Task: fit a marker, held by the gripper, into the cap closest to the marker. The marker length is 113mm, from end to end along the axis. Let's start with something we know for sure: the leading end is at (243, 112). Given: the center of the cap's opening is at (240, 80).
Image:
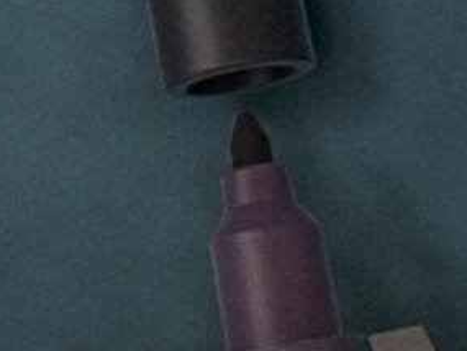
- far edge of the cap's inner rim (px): (241, 90)
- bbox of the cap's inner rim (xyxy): [185, 65, 294, 94]
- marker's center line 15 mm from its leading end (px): (268, 249)
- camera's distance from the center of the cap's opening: 14.2 cm
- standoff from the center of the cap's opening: 4.9 mm
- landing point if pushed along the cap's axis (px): (234, 68)
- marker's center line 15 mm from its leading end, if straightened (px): (269, 250)
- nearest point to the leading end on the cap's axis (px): (248, 122)
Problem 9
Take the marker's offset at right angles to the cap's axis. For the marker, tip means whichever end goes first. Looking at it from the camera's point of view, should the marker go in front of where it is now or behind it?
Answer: behind
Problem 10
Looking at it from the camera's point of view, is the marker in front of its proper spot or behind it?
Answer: front
